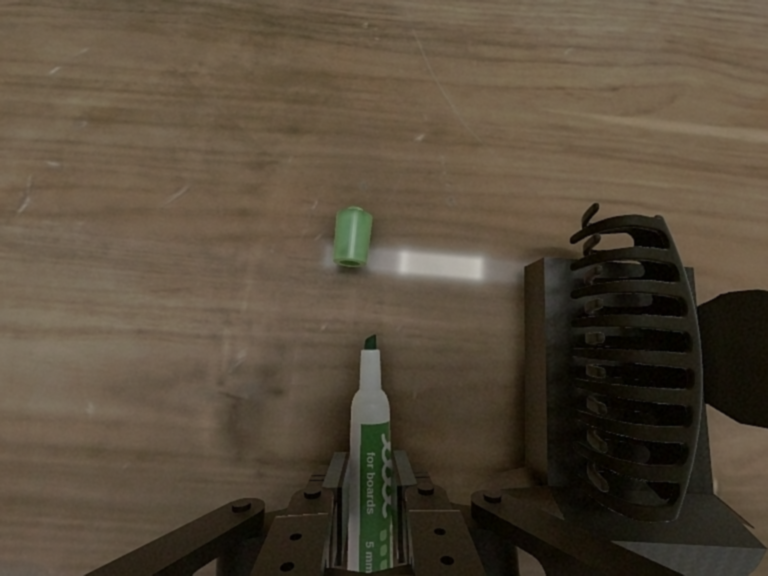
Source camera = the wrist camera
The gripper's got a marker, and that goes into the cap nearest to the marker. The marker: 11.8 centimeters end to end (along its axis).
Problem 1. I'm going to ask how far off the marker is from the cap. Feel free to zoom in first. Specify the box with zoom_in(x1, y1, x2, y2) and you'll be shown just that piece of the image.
zoom_in(240, 200, 460, 420)
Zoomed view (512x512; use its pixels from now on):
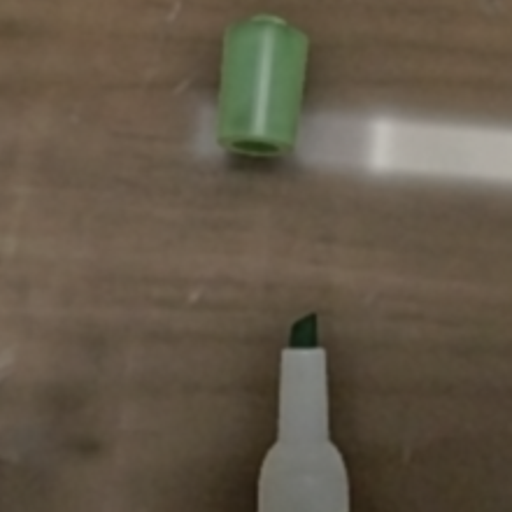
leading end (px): (307, 312)
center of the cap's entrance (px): (255, 146)
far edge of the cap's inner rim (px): (256, 152)
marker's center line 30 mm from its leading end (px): (307, 481)
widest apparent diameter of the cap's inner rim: 48 px
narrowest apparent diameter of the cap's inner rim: 11 px
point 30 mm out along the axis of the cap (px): (240, 298)
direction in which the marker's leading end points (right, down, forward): [-0.01, -0.99, 0.16]
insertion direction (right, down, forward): [0.08, -0.98, 0.16]
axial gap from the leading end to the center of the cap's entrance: 31.7 mm
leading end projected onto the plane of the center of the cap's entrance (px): (322, 146)

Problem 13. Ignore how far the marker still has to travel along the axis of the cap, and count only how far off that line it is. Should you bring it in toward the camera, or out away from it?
Out away from it

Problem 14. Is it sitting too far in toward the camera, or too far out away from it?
Too far in toward the camera

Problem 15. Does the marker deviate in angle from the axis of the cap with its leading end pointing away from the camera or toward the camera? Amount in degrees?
0°

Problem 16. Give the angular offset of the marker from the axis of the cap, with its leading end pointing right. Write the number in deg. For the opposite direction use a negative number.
-5

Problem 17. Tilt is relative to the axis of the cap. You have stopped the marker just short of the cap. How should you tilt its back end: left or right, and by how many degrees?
Left, 5°
